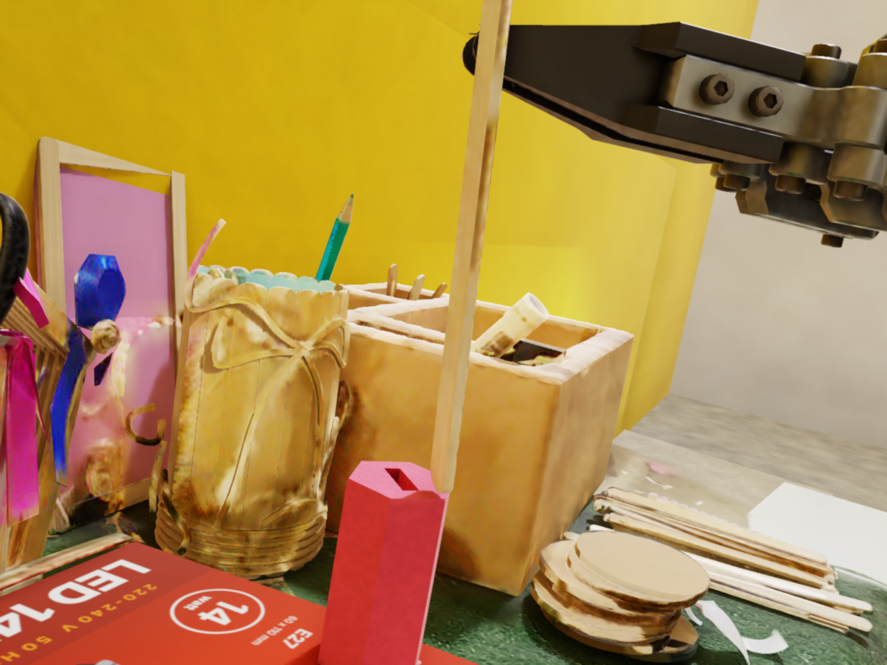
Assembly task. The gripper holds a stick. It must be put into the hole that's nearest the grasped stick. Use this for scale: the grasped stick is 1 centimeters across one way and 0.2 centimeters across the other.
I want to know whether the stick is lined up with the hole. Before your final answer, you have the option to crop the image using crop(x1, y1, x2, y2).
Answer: crop(340, 370, 570, 600)
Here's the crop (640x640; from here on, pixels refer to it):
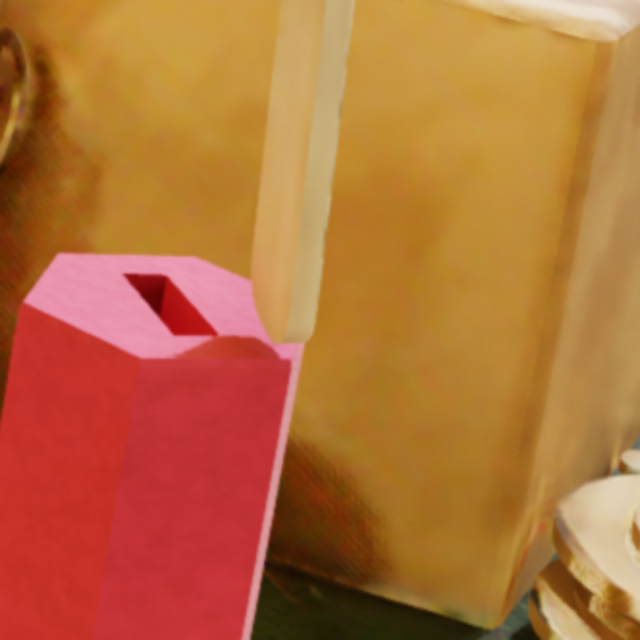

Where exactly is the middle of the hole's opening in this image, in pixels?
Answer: (169, 304)

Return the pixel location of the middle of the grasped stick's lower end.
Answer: (278, 329)

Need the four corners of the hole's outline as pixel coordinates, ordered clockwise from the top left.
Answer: (121, 273), (166, 274), (220, 336), (174, 335)

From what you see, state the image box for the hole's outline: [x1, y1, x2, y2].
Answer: [121, 273, 220, 336]

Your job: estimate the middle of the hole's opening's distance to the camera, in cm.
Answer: 16.6 cm

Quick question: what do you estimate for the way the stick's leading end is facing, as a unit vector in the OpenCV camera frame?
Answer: [-0.11, 0.96, 0.25]

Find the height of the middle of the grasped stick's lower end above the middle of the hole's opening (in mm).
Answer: 1.8 mm

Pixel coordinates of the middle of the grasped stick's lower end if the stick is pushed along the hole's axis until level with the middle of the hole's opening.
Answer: (274, 353)

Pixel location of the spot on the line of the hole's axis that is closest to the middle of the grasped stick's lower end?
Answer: (173, 281)

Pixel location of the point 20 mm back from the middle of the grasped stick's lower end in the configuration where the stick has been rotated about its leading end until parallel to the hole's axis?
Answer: (328, 54)

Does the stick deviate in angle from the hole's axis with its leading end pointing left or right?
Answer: right

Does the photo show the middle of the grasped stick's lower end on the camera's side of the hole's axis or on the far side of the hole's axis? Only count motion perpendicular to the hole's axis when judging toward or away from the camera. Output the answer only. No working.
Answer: camera's side

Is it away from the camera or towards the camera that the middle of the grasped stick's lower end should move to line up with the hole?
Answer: away

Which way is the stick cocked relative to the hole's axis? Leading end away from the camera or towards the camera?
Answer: away

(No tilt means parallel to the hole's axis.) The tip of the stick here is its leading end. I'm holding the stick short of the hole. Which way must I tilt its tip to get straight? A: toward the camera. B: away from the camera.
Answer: A

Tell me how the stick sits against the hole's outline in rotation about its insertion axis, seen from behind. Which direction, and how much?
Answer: Clockwise, 7 degrees
